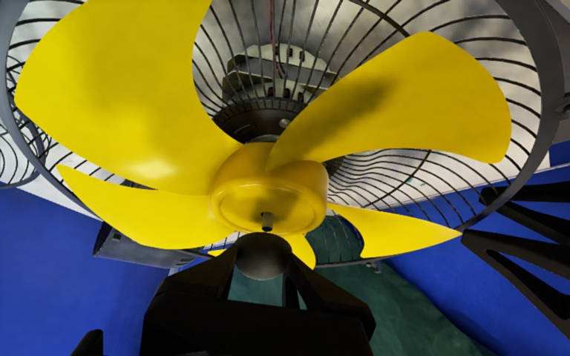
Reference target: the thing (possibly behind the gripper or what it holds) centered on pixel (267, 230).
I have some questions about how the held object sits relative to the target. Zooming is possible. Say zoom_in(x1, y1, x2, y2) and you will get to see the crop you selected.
zoom_in(200, 200, 300, 300)
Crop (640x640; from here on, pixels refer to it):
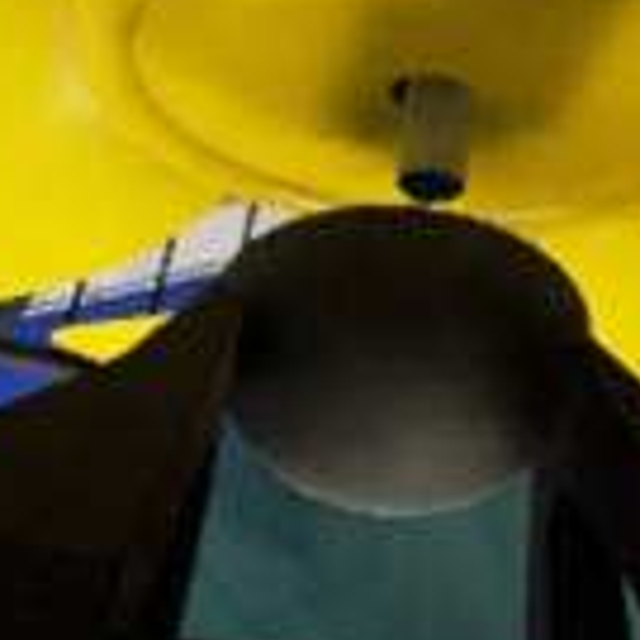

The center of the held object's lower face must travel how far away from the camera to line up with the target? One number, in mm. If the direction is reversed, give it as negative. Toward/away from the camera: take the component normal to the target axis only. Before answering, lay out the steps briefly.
Leading end at (401, 328), target at (430, 191)
Gap along the axis ≈ 11.8 mm
Pushed straight on, it lands at (412, 214)
Its miss has a component of 24.1 px away from the camera
Scale that way ≈ 4.13 px/mm
Offset = 24.1 / 4.13 = 5.8 mm
Answer: -5.8

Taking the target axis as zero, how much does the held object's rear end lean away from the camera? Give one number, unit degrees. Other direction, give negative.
-16

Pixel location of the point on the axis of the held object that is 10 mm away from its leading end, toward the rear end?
(391, 420)

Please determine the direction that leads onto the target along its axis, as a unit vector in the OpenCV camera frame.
[0.05, -0.82, 0.57]

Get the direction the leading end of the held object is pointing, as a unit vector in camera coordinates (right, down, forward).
[0.03, -0.64, 0.77]

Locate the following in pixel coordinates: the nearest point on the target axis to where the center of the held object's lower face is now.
(419, 308)

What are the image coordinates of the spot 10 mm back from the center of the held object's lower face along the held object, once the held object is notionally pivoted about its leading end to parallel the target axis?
(390, 433)
